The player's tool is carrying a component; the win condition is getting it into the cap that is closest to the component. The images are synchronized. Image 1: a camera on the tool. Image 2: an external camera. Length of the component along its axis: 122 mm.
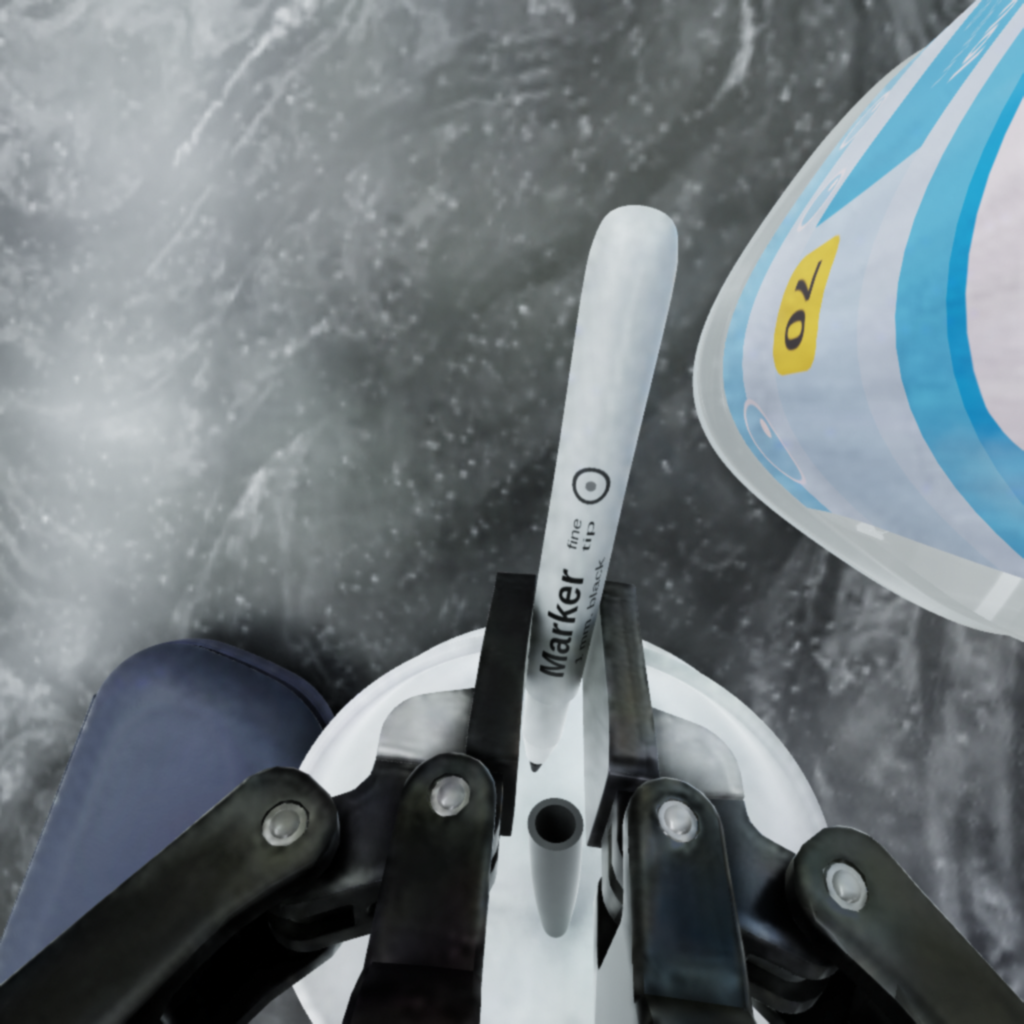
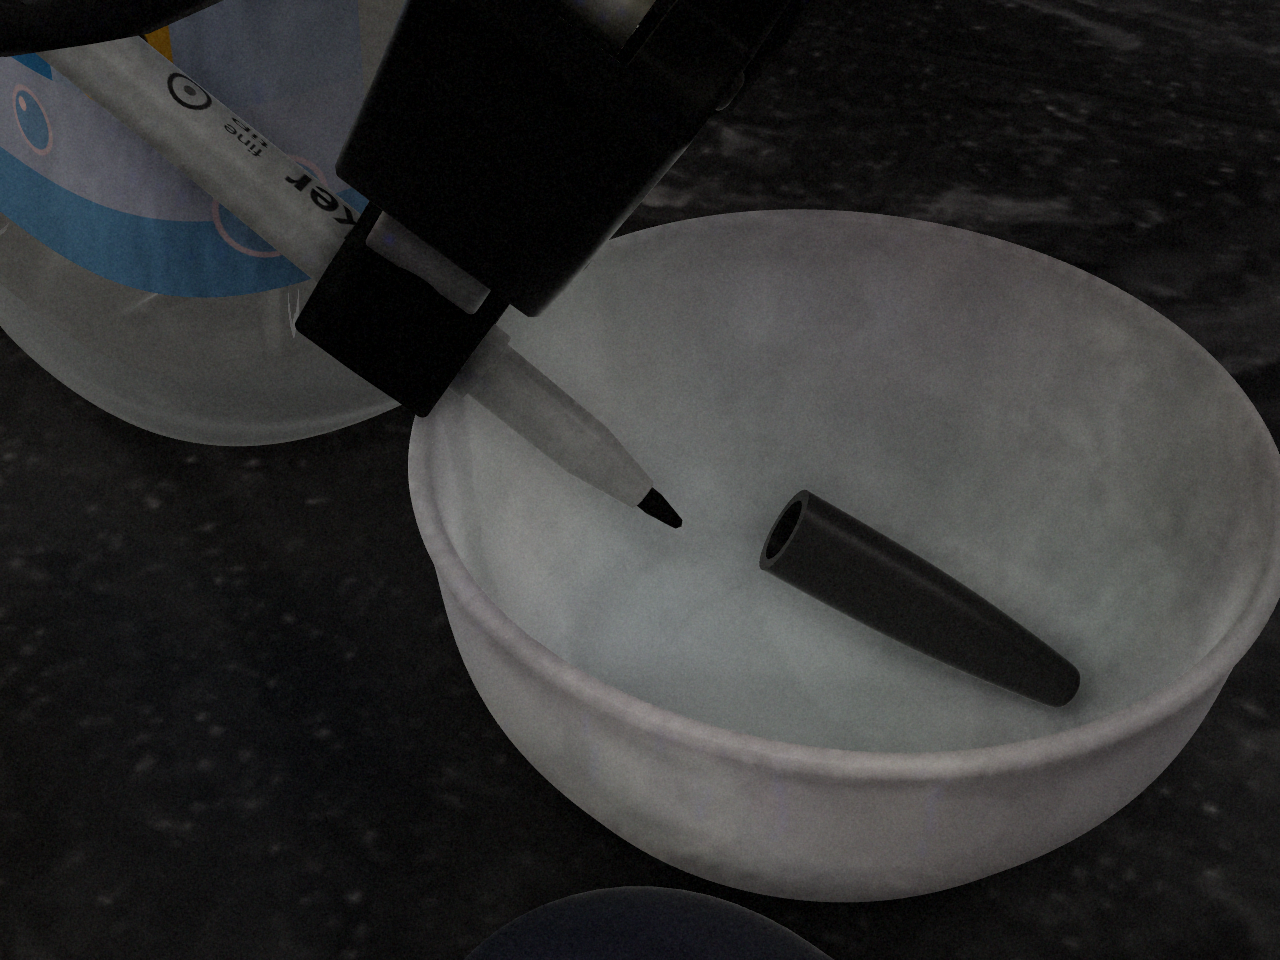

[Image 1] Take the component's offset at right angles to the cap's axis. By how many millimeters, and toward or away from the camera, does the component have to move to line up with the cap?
4.8 mm toward the camera.

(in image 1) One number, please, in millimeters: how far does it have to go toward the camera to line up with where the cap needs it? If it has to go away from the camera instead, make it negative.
+4.8 mm

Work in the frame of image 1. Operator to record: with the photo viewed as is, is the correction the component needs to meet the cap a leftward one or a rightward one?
Rightward

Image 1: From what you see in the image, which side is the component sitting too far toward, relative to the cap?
The left

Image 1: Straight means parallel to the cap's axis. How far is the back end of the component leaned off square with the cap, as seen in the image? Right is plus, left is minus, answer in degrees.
6.4°

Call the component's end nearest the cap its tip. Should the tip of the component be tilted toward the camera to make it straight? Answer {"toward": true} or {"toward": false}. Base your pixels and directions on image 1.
{"toward": true}

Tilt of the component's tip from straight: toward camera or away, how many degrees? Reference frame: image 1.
Away, 7.5°

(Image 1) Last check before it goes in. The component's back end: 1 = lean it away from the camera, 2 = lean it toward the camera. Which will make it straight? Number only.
1
